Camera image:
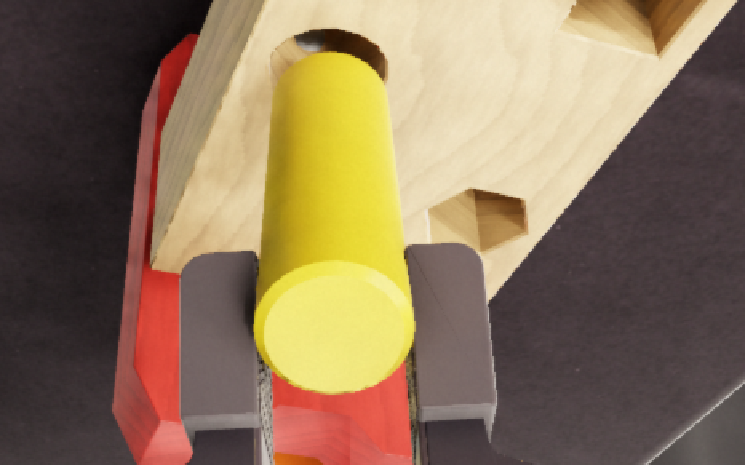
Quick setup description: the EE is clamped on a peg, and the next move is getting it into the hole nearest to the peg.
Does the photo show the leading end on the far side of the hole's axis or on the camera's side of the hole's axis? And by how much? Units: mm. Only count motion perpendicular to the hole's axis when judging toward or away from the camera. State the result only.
Camera's side, 0.1 mm

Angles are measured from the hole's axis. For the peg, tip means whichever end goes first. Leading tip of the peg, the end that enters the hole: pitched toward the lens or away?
Away

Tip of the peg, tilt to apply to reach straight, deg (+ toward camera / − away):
23.6°

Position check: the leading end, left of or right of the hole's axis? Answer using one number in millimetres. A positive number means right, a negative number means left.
0.3

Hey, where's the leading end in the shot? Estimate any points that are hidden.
(330, 103)

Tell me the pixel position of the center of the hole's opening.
(327, 72)

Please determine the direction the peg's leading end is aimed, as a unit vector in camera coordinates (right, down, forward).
[-0.02, -0.47, 0.88]

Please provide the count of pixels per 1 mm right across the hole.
7.3

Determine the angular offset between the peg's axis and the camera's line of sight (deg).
24.4°

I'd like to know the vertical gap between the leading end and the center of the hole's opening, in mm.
5.8 mm

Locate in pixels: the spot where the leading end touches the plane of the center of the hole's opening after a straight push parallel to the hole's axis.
(329, 72)

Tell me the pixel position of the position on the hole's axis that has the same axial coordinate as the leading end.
(328, 104)

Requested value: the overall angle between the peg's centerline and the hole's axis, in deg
23.6°
